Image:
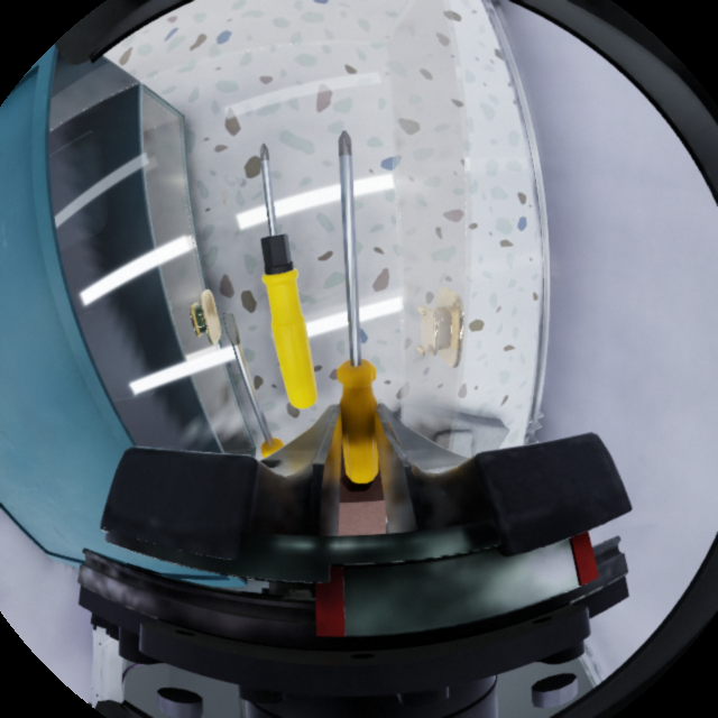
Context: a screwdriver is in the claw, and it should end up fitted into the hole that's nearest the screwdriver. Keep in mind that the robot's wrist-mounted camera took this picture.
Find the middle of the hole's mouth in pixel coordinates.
(357, 479)
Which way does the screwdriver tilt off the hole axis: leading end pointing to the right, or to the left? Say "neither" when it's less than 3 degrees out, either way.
neither
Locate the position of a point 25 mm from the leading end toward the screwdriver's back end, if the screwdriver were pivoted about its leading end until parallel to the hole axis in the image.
(360, 441)
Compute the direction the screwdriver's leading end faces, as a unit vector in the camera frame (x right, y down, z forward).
[0.04, 0.90, 0.42]
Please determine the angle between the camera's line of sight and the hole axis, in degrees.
39 degrees
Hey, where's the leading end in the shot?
(362, 473)
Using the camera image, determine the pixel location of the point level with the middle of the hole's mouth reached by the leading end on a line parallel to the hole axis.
(362, 482)
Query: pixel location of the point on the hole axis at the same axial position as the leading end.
(357, 470)
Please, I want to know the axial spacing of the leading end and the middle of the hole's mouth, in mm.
8.2 mm
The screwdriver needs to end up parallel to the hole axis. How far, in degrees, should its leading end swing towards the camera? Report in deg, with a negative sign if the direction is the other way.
-3
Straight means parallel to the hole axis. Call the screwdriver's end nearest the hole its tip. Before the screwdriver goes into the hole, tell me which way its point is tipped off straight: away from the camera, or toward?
Toward
